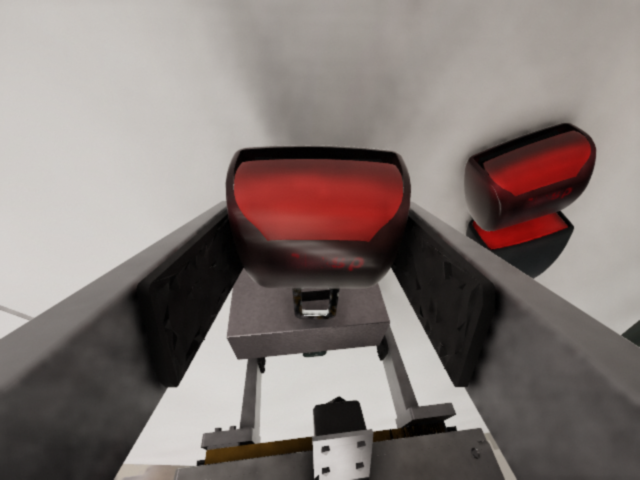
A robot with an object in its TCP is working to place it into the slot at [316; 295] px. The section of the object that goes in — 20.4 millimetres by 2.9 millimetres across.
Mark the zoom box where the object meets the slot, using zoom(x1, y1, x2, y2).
zoom(260, 200, 470, 410)
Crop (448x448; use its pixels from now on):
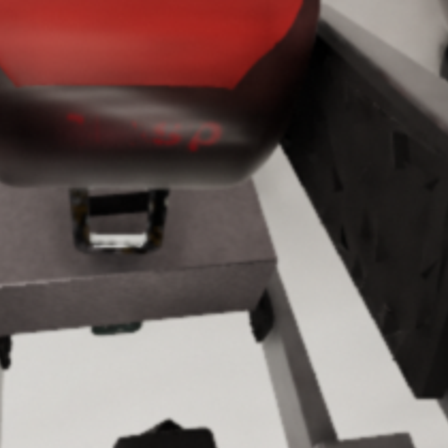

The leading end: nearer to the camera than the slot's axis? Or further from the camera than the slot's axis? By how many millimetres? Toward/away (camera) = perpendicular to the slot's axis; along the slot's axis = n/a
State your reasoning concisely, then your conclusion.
Leading end at [117, 249], slot at [120, 203]
Gap along the axis ≈ 3.2 mm
Pushed straight in, it lands at [117, 256]
Its miss has a component of 52.3 px nearer to the camera
Scale that way ≈ 3.6 px/mm
Offset = 52.3 / 3.6 = 14.5 mm
Answer: nearer, 14.5 mm

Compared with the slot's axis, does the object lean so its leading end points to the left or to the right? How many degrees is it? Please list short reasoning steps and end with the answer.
Leading end at [117, 249]
50 mm back along its center line: [121, 113]
If it were straight, that would be at [124, 112]
The difference has a component of 2.6 px to the left
At about 5.76 px/mm, that's 2.6 / 5.76 = 0.5 mm
Its rear end leans asin(0.5 / 50) = 1° that way, so its leading end points to the right
Answer: right, 1 degree

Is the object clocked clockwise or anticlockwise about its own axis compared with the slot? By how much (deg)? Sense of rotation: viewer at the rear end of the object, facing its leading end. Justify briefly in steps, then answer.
Across its leading end, its midline runs from [79, 249] to [156, 249]
Matched to the slot, that would run from [79, 253] to [155, 246]
So it's rolled about 6° clockwise
Answer: clockwise, 6 degrees

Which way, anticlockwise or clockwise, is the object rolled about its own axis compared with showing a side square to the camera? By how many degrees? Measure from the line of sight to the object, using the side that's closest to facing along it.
anticlockwise, 1 degree

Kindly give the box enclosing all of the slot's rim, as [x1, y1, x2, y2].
[74, 190, 166, 218]

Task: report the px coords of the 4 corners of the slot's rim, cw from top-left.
[74, 197], [163, 190], [166, 210], [75, 218]

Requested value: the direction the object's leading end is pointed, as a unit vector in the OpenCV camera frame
[-0.03, 0.68, 0.73]

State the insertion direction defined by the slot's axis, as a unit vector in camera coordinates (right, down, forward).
[-0.03, 0.69, 0.73]

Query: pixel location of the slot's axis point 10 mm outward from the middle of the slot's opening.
[121, 182]
